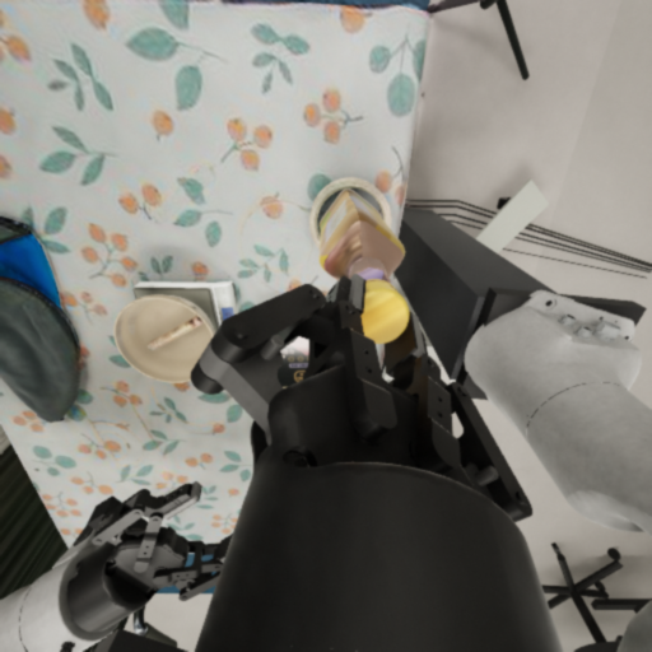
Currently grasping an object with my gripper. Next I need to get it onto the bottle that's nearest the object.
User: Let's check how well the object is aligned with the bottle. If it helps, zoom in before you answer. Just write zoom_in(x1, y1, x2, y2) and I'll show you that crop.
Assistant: zoom_in(290, 210, 420, 340)
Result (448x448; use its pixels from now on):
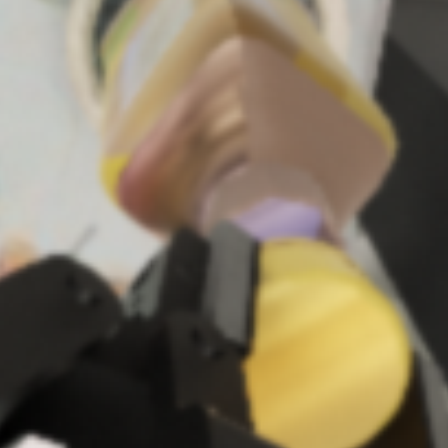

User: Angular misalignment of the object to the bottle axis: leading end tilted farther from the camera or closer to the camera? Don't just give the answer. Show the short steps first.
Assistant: If it were straight, the object would be seen about 27° from end-on
It's seen about 19° from end-on
Its back end leans 27 - 19 = 8° closer to the camera, so its leading end points farther from the camera
So: farther

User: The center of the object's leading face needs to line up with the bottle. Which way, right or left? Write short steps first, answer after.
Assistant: Leading end at (285, 332), bottle at (277, 255)
Gap along the axis ≈ 35.0 mm
Pushed straight on, it lands at (262, 256)
Its miss has a component of 14.2 px left
Scale that way ≈ 5.17 px/mm
Offset = 14.2 / 5.17 = 2.7 mm
So: right

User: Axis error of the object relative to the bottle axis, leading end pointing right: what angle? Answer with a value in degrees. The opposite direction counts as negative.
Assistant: -7
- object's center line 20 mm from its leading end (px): (311, 366)
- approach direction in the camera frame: [-0.01, -0.48, 0.88]
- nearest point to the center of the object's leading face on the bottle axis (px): (302, 331)
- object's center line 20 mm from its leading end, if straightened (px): (302, 387)
